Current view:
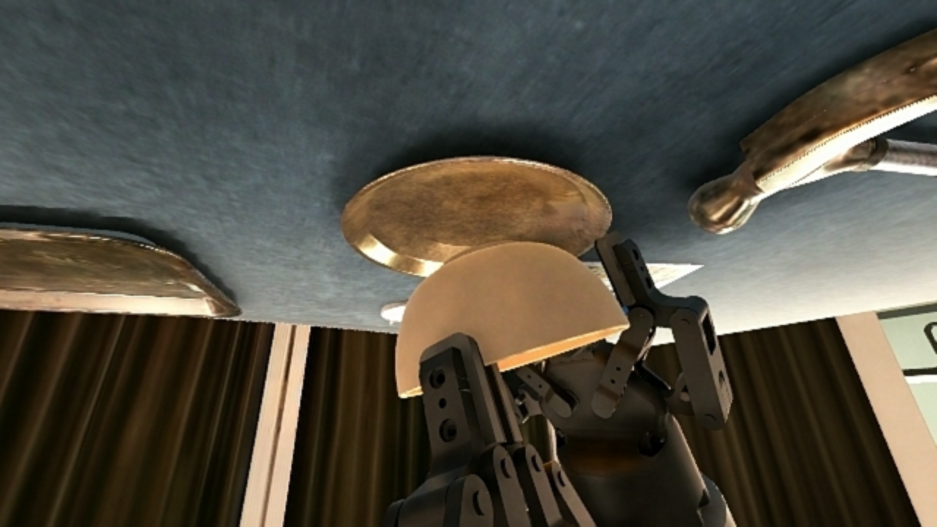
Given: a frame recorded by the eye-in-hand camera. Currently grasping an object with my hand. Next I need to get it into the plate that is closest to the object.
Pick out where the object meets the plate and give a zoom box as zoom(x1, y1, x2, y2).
zoom(270, 0, 770, 500)
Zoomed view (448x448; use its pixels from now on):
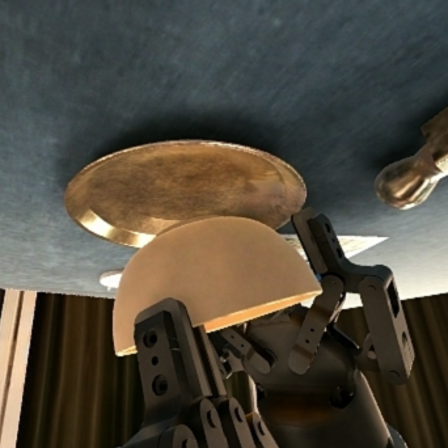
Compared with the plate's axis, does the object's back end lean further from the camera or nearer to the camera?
further
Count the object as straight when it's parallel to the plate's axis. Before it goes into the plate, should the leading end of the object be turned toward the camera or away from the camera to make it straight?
away
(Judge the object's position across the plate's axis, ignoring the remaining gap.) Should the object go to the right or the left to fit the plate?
It should go to the left.
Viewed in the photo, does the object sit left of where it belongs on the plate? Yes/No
No
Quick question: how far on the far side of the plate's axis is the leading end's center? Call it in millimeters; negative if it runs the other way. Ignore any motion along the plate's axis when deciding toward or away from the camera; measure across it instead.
+8.9
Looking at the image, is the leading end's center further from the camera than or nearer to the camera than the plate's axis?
further
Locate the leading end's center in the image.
x=190, y=233
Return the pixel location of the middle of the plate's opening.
x=185, y=214
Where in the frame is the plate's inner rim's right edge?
x=295, y=210
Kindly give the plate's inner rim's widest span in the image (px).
228 px
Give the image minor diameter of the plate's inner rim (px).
103 px
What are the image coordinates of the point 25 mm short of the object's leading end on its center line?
x=202, y=271
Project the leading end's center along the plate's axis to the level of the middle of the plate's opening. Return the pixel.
x=189, y=220
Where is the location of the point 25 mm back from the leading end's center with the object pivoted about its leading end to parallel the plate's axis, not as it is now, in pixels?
x=191, y=272
